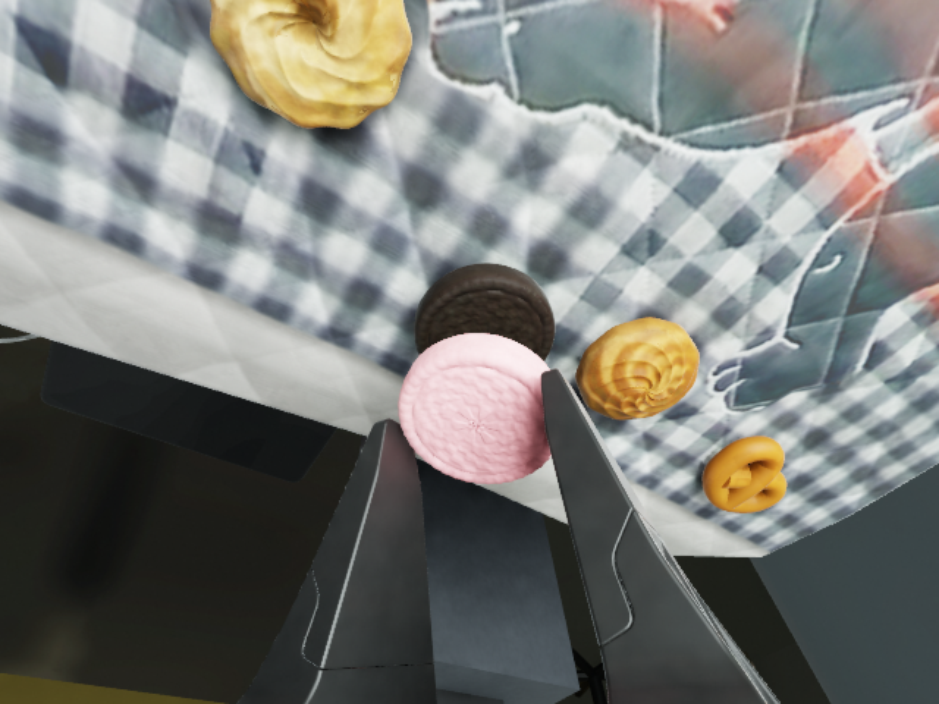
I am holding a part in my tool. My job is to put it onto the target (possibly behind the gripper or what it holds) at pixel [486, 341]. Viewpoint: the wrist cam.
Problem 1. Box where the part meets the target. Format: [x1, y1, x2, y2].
[290, 210, 600, 520]
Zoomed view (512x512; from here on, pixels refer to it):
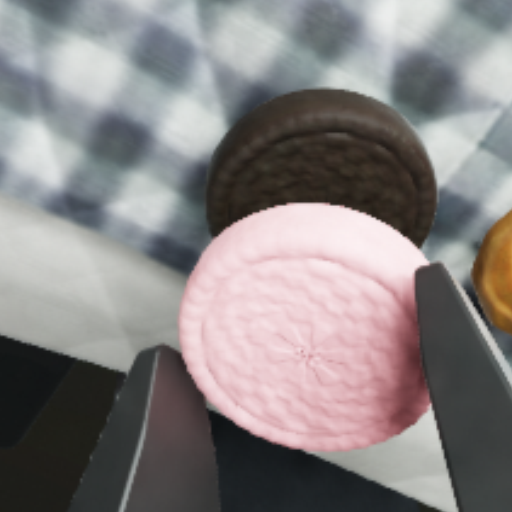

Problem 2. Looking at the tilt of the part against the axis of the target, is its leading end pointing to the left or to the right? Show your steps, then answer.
Leading end at x=319, y=314
10 mm back along its center line: x=307, y=355
If it were straight, that would be at x=325, y=362
The difference has a component of 16.0 px to the left
At about 7.09 px/mm, that's 16.0 / 7.09 = 2.3 mm
Its tail end leans asin(2.3 / 10) = 13° that way, so its leading end points to the right
Answer: Right

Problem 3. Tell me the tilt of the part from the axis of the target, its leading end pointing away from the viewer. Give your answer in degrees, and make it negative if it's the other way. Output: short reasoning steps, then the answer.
Leading end at x=319, y=314
10 mm back along its center line: x=307, y=355
If it were straight, that would be at x=325, y=362
The difference has a component of 7.2 px toward the viewer
At about 4.96 px/mm, that's 7.2 / 4.96 = 1.5 mm
Its tail end leans asin(1.5 / 10) = 9° that way, so its leading end points away from the viewer
Answer: +9

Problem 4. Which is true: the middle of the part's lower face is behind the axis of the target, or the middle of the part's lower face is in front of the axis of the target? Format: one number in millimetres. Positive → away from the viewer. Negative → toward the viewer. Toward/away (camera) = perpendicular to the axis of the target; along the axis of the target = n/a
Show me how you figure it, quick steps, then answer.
Leading end at x=319, y=314, target at x=323, y=217
Gap along the axis ≈ 25.3 mm
Pushed straight on, it lands at x=306, y=217
Its miss has a component of 2.2 px toward the viewer
Scale that way ≈ 4.56 px/mm
Offset = 2.2 / 4.56 = 0.5 mm
Answer: -0.5
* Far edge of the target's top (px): x=335, y=302
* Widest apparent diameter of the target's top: 230 px
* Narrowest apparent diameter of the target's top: 184 px
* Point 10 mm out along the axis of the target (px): x=329, y=252
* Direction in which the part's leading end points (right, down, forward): [0.18, -0.49, 0.85]
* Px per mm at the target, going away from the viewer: 4.6
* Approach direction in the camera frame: [-0.06, -0.60, 0.80]
